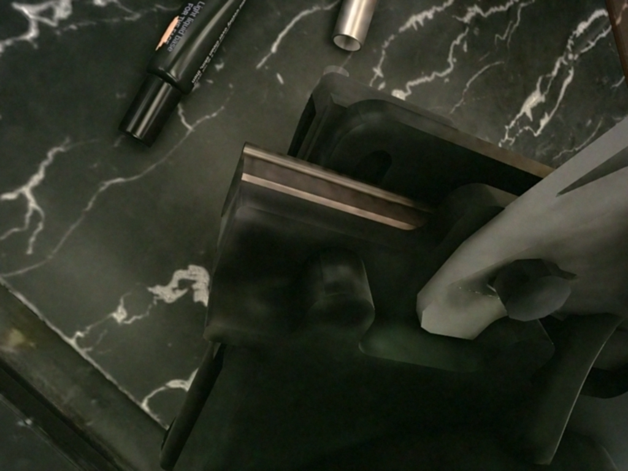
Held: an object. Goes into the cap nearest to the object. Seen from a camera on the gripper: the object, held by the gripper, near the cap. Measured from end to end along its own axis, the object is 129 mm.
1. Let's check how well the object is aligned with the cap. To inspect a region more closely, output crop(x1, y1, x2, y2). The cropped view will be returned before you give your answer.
crop(290, 0, 400, 110)
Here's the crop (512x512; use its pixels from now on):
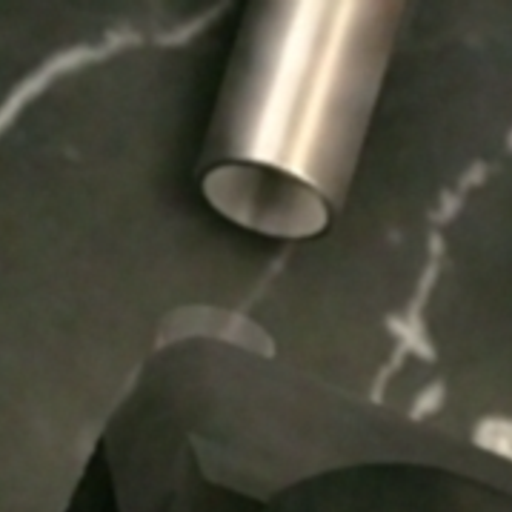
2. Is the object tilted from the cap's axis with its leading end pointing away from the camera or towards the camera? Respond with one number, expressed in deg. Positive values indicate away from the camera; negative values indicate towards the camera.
6
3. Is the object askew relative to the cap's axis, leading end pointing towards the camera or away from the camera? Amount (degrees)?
away, 6°
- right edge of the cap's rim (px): [326, 222]
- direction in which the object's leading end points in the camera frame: [0.23, -0.96, 0.13]
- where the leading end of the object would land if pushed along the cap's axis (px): [270, 162]
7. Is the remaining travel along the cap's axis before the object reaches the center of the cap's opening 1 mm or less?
no
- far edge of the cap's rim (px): [256, 230]
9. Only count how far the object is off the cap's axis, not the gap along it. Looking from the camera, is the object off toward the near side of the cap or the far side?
Near side
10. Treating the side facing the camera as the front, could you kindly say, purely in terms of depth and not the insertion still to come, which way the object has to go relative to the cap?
Toward the back
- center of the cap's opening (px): [265, 202]
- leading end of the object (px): [216, 338]
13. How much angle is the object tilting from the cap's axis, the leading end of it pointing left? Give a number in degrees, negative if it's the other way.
3
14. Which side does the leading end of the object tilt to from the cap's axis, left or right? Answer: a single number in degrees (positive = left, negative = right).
3
